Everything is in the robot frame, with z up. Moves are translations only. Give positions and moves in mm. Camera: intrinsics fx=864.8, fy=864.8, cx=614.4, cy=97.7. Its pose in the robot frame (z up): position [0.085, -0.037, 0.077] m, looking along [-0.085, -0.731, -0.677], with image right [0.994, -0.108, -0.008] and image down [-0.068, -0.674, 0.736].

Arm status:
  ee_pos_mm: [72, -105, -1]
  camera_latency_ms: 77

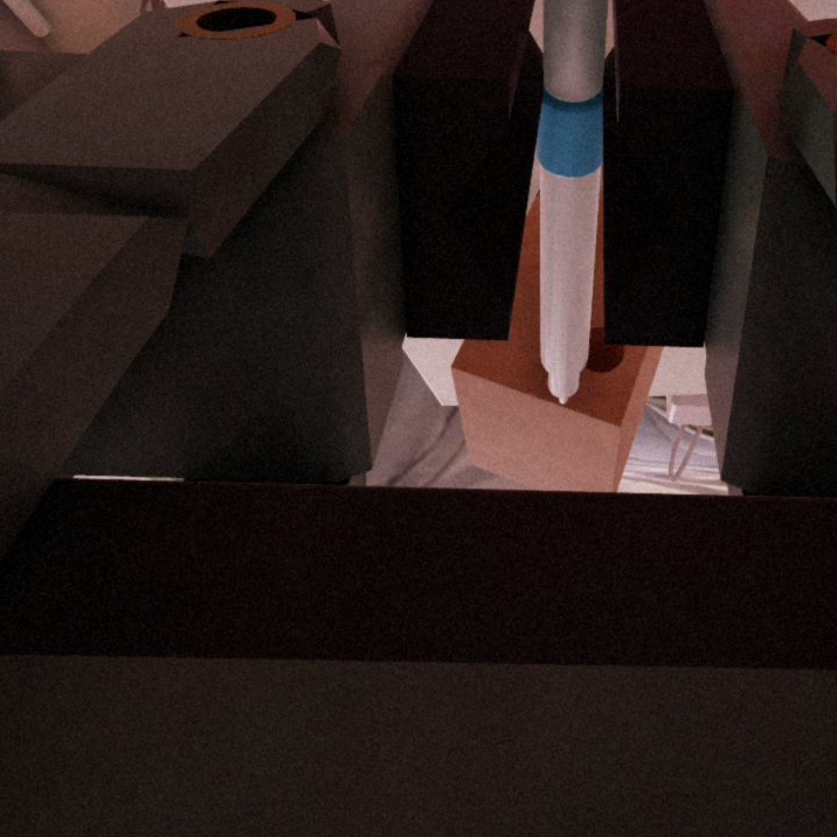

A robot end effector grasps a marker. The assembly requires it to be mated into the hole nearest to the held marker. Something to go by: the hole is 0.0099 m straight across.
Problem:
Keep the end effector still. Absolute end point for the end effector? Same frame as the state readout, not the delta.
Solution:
[72, -105, -1]
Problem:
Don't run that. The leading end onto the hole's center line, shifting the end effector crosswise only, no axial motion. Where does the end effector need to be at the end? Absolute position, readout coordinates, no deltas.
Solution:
[79, -106, -14]
